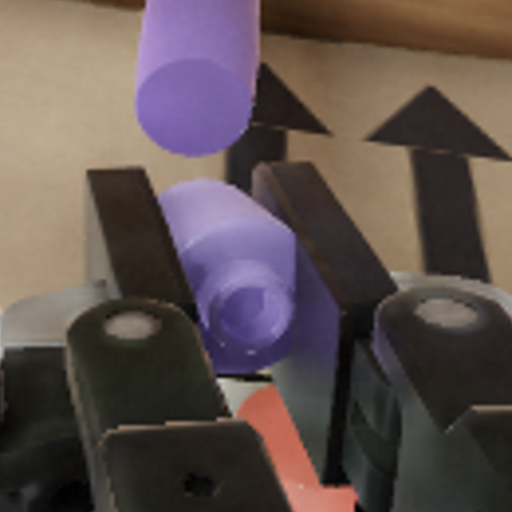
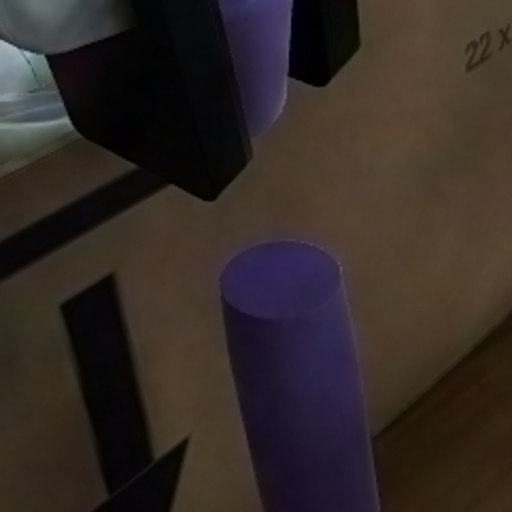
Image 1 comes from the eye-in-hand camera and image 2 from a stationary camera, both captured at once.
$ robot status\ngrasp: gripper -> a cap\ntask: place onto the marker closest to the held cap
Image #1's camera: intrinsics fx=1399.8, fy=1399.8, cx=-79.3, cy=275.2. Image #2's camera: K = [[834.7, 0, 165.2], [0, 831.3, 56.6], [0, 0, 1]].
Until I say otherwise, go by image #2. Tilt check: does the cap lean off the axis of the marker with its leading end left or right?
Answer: left

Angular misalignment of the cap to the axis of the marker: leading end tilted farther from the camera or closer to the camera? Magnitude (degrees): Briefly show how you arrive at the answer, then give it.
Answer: If it were straight, the cap would be seen about 64° from end-on
It's seen about 42° from end-on
Its back end leans 64 - 42 = 22° closer to the camera, so its leading end points farther from the camera
Answer: 22 degrees farther

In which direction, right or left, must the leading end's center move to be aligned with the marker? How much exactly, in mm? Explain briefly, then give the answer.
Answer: Leading end at (216, 96), marker at (279, 276)
Gap along the axis ≈ 26.3 mm
Pushed straight on, it lands at (249, 280)
Its miss has a component of 30.5 px left
Scale that way ≈ 7.91 px/mm
Offset = 30.5 / 7.91 = 3.9 mm
Answer: 3.9 mm right
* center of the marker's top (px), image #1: (192, 108)
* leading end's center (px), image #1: (198, 240)
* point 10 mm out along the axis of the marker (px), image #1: (186, 148)
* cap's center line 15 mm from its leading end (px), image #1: (224, 281)
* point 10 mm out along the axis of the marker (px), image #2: (268, 210)
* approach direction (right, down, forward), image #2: [0.18, 0.91, 0.38]
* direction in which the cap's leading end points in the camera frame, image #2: [0.12, 0.69, 0.71]
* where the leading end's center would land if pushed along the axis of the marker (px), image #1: (212, 127)

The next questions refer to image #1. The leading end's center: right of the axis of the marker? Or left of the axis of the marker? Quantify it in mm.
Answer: 2.9 mm right
